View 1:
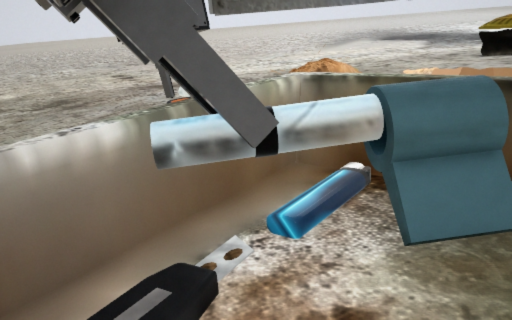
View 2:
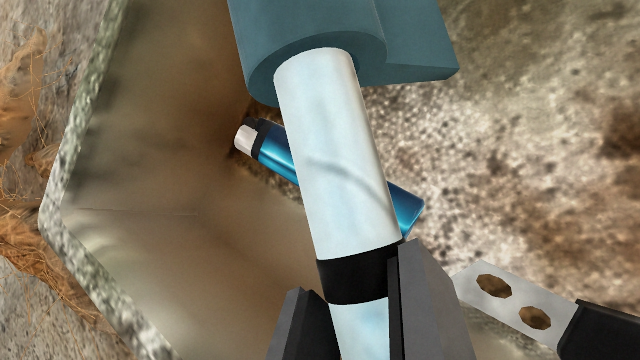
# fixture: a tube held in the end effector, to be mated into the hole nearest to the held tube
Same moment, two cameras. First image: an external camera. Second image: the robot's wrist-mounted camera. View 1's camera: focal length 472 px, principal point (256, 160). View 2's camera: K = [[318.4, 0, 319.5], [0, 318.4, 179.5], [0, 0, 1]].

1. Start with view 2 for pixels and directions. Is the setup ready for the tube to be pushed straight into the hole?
No. Shift the tube 0.006 m farther from the camera. Then guide it straight in.

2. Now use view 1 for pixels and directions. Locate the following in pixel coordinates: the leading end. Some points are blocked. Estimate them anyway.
(375, 116)

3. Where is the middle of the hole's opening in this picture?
(376, 129)

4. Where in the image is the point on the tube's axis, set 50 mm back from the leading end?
(254, 133)

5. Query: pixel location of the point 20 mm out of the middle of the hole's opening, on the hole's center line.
(329, 134)

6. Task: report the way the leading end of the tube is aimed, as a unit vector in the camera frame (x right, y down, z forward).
[0.99, -0.14, 0.09]

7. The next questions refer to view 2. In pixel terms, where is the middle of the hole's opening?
(318, 77)

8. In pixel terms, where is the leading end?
(312, 70)

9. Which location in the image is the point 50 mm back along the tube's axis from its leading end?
(369, 283)

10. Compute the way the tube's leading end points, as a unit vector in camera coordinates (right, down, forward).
[-0.25, -0.96, 0.12]

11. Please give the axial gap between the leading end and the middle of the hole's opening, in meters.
0.001 m

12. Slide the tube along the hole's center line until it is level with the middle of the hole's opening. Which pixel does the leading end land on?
(311, 66)

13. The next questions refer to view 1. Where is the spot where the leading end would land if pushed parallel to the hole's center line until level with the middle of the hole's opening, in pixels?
(377, 116)
